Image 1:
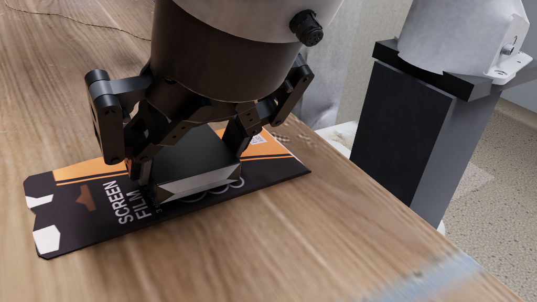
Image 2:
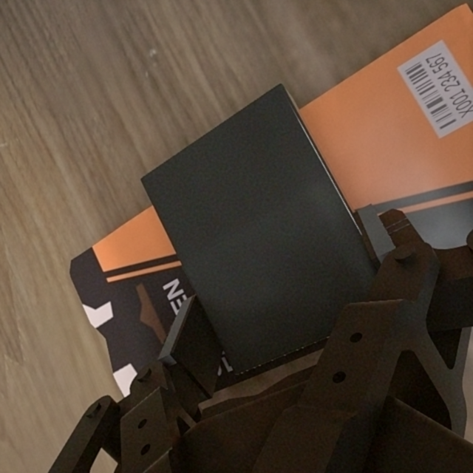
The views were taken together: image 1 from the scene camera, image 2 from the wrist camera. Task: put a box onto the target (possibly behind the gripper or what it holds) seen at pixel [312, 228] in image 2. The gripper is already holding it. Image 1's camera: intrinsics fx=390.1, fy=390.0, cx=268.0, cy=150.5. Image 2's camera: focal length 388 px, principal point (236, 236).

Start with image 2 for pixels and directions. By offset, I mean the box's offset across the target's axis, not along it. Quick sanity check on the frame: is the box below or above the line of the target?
Below
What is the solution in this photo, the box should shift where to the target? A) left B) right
B
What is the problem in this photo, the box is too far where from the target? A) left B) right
A
